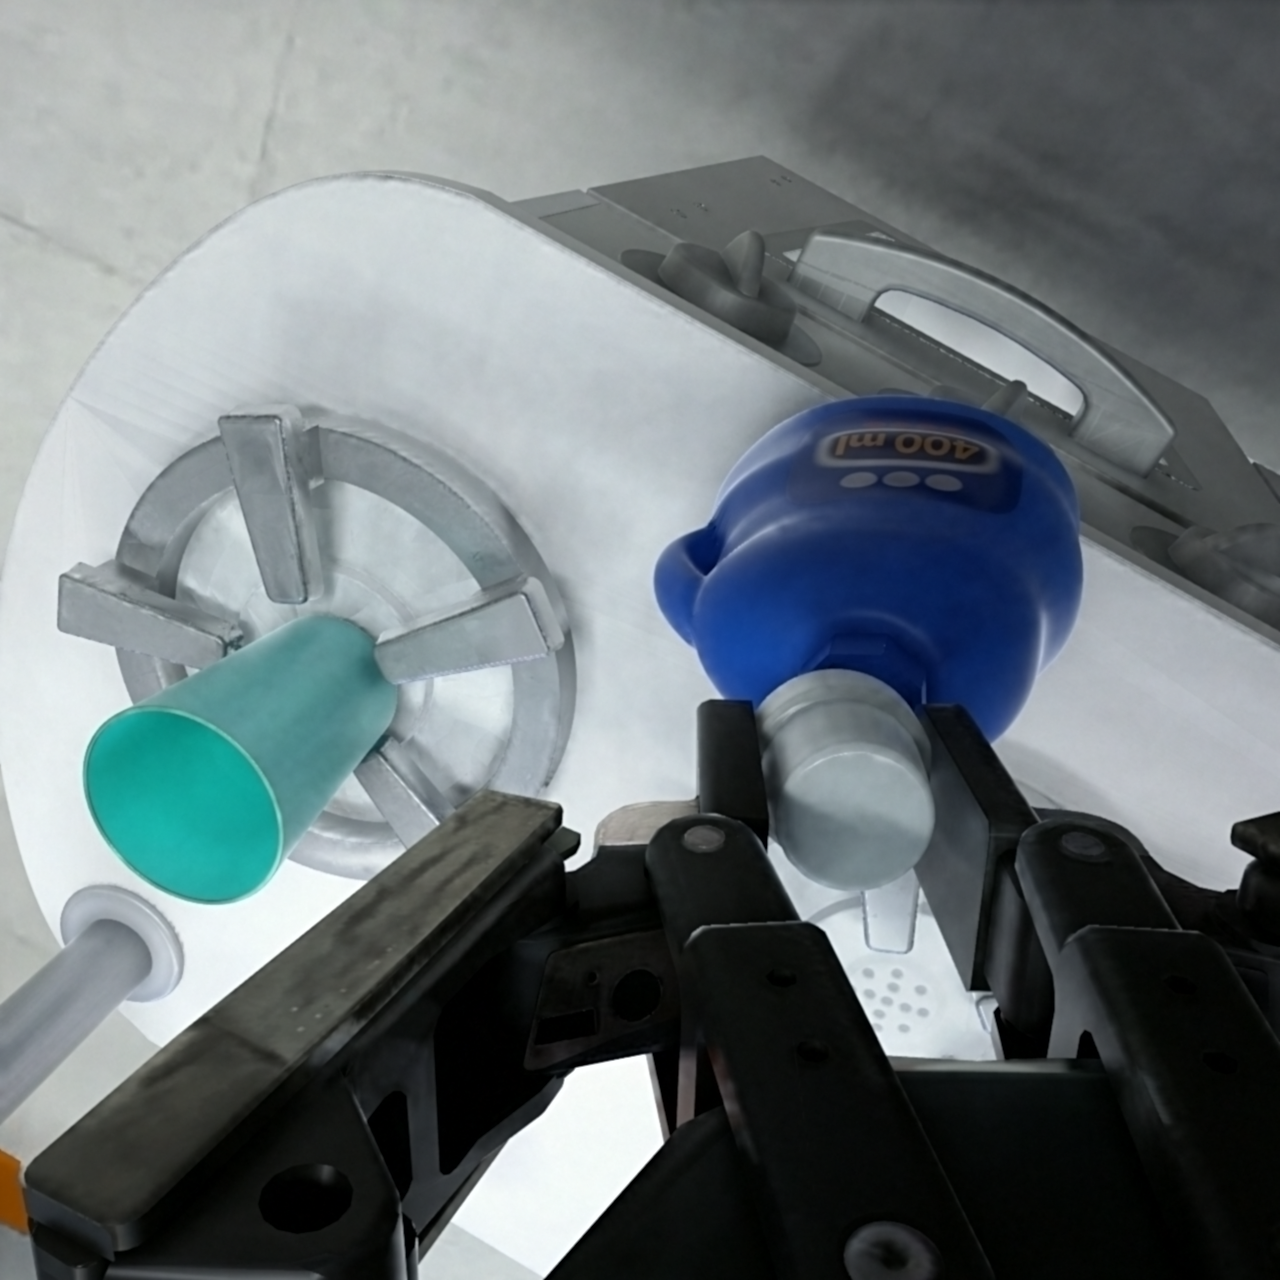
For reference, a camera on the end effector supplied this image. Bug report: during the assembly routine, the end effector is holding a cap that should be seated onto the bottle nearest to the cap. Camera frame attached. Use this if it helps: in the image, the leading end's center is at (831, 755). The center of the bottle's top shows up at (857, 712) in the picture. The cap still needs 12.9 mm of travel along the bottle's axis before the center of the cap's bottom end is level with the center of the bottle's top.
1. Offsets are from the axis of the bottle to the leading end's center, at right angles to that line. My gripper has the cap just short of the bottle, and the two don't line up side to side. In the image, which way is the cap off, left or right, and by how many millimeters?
Left, 2.0 mm
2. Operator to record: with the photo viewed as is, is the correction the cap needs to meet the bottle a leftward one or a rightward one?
Rightward
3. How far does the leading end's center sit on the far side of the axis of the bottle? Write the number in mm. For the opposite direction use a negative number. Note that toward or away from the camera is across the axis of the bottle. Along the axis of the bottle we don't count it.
+1.0
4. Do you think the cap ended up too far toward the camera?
No
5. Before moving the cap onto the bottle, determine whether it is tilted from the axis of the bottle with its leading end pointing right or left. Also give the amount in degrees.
left, 11°
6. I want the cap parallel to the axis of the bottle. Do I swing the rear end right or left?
left
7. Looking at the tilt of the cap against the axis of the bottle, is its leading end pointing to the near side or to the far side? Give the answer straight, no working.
far side
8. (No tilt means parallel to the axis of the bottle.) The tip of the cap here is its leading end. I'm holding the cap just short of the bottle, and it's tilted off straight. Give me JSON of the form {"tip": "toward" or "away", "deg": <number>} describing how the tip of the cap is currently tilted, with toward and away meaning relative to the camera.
{"tip": "away", "deg": 12}
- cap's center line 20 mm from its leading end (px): (850, 809)
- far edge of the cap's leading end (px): (814, 839)
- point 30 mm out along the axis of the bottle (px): (832, 816)
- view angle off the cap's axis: 20°
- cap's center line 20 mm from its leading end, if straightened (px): (811, 830)
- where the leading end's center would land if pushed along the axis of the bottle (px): (842, 715)
